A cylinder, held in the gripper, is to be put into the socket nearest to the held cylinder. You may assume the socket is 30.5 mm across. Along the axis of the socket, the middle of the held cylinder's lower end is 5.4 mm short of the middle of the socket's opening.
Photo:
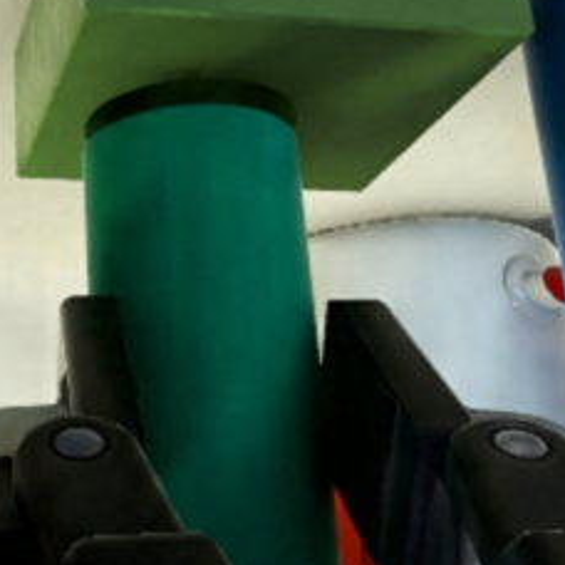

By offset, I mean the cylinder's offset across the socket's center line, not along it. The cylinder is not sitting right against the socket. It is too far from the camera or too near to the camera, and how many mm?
Too near to the camera, by 5 mm.
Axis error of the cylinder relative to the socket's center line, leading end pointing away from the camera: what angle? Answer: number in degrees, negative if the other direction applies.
-1
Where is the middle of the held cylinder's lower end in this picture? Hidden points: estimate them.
(188, 146)
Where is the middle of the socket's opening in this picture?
(189, 126)
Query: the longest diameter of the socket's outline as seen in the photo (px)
214 px
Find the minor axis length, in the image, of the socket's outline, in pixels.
87 px
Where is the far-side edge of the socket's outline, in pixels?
(192, 166)
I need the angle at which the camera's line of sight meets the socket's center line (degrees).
65°
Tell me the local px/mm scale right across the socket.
7.0
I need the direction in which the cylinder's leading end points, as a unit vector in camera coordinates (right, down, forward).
[-0.01, -0.93, 0.36]
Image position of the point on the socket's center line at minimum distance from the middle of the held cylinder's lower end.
(192, 160)
